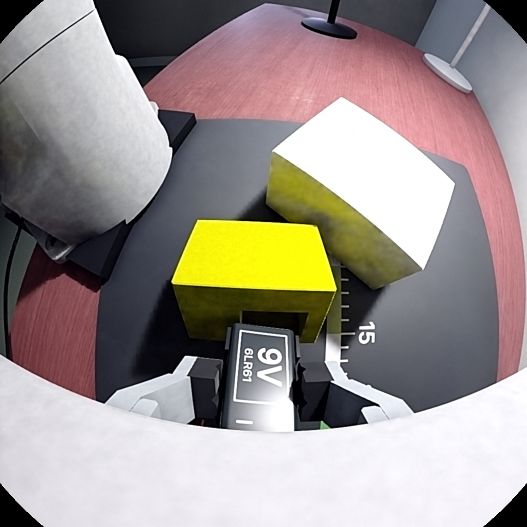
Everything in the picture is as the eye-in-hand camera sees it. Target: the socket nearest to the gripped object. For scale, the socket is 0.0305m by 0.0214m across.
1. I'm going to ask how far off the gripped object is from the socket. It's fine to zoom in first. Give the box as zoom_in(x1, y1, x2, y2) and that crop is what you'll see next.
zoom_in(190, 270, 400, 480)
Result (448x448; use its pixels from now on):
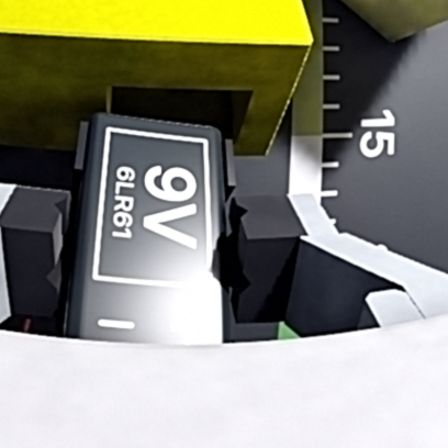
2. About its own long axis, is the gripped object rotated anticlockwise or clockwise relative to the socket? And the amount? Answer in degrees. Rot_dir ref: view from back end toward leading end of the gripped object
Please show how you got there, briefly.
Across its leading end, its midline runs from [79, 129] to [216, 146]
Matched to the socket, that would run from [79, 134] to [218, 141]
So it's rolled about 8° clockwise
=> 8 degrees clockwise
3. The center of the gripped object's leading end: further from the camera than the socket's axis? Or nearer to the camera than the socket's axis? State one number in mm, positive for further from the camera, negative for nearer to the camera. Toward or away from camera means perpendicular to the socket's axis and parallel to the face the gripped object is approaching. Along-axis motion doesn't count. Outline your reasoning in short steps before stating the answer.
Leading end at [149, 138], socket at [176, 118]
Gap along the axis ≈ 7.2 mm
Pushed straight in, it lands at [149, 110]
Its miss has a component of 7.8 px nearer to the camera
Scale that way ≈ 2.61 px/mm
Offset = 7.8 / 2.61 = 3.0 mm
=> -3.0
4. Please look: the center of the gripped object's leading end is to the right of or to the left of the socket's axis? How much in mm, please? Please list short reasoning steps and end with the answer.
Leading end at [149, 138], socket at [176, 118]
Gap along the axis ≈ 7.2 mm
Pushed straight in, it lands at [149, 110]
Its miss has a component of 26.6 px to the left
Scale that way ≈ 4.6 px/mm
Offset = 26.6 / 4.6 = 5.8 mm
=> 5.8 mm left
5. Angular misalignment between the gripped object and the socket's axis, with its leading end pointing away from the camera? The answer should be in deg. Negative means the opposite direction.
0
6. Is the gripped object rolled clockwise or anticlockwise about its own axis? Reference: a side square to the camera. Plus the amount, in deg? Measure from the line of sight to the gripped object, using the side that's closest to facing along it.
9 degrees clockwise
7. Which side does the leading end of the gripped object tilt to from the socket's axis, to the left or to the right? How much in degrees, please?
1 degree right
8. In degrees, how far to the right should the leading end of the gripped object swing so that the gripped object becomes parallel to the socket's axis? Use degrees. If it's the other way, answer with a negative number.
-1
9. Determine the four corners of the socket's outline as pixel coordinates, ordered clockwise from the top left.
[105, 85], [253, 90], [235, 144], [107, 141]
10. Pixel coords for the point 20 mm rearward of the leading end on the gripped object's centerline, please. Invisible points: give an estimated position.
[145, 227]
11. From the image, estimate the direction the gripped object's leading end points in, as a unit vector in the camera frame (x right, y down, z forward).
[0.02, -0.65, 0.76]
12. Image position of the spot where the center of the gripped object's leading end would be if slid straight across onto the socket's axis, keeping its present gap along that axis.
[176, 146]
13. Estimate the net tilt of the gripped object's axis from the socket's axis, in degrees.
1
